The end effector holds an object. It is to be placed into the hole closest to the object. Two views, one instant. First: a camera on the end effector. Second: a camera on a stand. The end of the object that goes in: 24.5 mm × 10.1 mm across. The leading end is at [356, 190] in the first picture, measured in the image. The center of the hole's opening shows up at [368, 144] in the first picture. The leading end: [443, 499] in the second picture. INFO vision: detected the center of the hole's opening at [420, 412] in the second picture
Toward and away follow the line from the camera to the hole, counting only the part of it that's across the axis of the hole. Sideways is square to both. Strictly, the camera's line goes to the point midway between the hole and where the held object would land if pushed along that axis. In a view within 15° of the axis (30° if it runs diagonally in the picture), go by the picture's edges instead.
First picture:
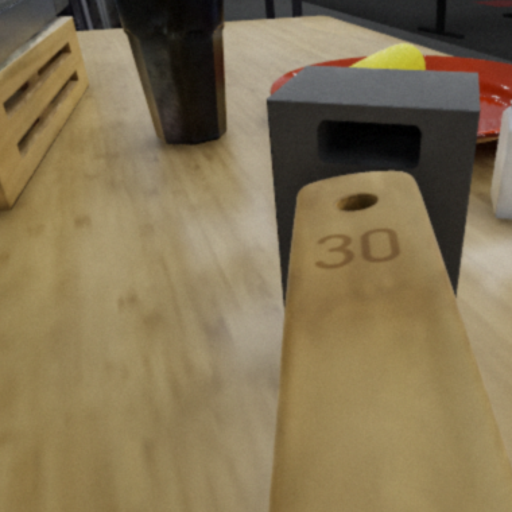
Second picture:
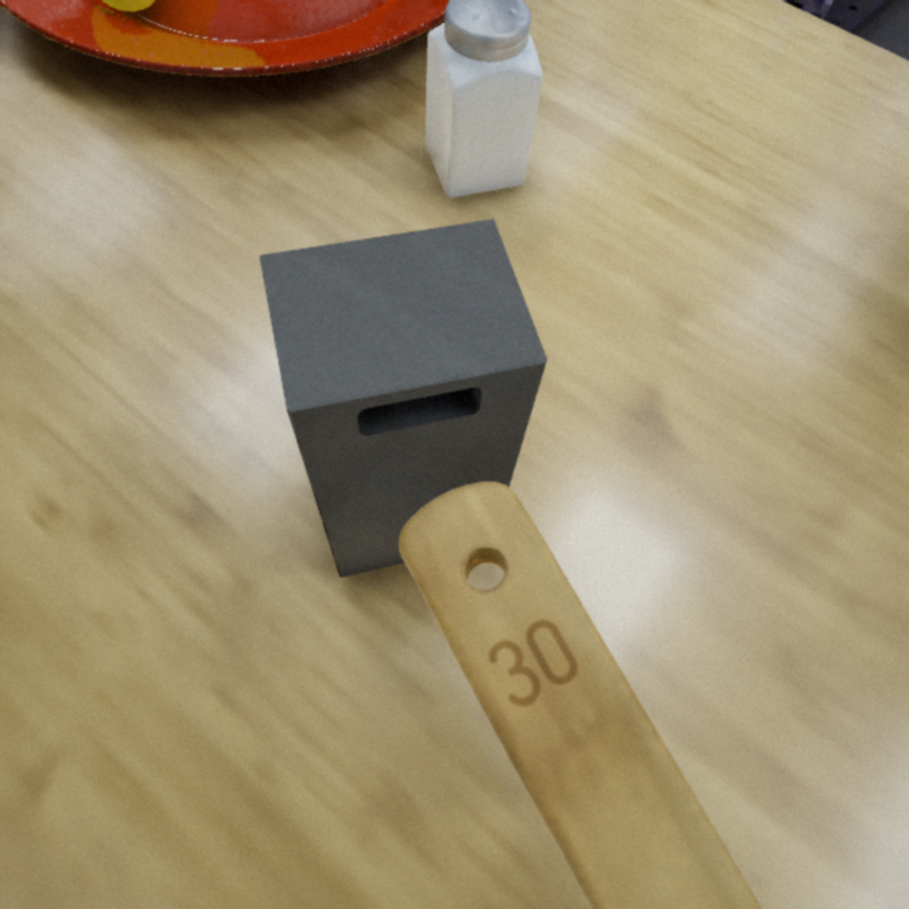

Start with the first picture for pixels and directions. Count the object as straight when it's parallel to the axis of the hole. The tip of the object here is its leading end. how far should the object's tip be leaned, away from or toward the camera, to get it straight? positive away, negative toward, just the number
-6°
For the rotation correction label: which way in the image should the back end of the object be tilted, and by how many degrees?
Left, 11°
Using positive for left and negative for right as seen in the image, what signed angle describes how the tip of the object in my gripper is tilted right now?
11°
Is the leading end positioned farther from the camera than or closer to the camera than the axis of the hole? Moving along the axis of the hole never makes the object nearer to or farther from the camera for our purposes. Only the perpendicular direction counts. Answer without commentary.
Farther
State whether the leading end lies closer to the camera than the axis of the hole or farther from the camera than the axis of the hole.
Farther
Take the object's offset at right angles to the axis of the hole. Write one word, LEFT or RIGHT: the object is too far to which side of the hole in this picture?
RIGHT
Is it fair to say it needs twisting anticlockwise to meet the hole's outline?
No
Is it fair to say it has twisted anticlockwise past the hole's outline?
Yes
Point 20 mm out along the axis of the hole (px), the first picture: [352, 176]
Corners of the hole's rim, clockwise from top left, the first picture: [316, 119], [421, 125], [418, 169], [318, 162]
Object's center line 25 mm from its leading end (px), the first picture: [362, 246]
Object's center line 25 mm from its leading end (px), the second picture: [506, 612]
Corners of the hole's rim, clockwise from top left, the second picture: [356, 410], [483, 385], [478, 413], [360, 437]
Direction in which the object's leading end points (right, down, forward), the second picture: [-0.46, -0.79, 0.40]
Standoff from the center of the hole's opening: 18.0 mm
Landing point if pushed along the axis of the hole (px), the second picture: [422, 421]
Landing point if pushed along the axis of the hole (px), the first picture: [369, 160]
